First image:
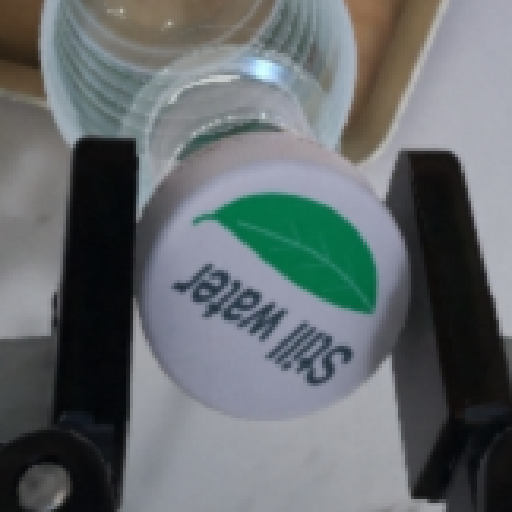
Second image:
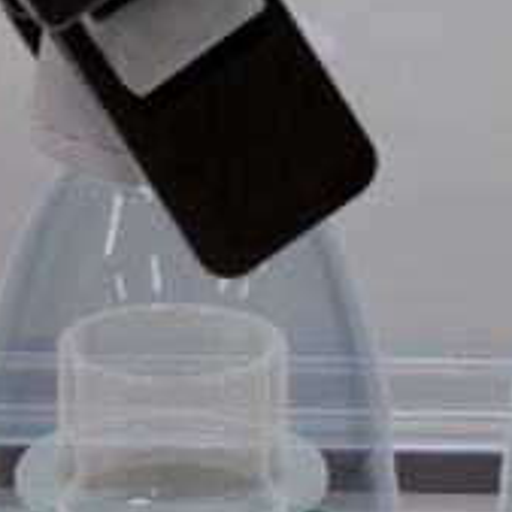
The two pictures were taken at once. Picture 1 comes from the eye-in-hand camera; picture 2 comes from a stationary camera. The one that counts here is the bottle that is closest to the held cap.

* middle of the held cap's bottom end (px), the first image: (262, 257)
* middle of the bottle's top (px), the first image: (243, 191)
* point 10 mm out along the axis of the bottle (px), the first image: (251, 219)
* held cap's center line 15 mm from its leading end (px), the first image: (279, 293)
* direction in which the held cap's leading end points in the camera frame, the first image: [-0.22, -0.13, 0.97]
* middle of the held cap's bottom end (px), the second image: (172, 153)
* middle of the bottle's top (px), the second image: (172, 340)
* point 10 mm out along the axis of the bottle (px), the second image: (172, 255)
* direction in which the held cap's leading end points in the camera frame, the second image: [-0.18, 0.95, 0.25]
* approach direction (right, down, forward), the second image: [-0.03, 0.95, 0.32]
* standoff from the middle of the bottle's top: 21.8 mm
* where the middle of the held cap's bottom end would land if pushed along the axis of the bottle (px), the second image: (172, 340)
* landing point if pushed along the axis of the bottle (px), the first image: (242, 191)
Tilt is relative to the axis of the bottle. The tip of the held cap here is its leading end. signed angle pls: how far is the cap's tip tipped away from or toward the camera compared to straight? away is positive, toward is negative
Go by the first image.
+9°
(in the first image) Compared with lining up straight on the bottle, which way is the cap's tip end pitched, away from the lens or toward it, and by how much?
Away from the lens, 9°
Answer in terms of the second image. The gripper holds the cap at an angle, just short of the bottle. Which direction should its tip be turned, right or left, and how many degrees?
Right, 9 degrees
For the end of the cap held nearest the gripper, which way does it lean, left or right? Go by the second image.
right
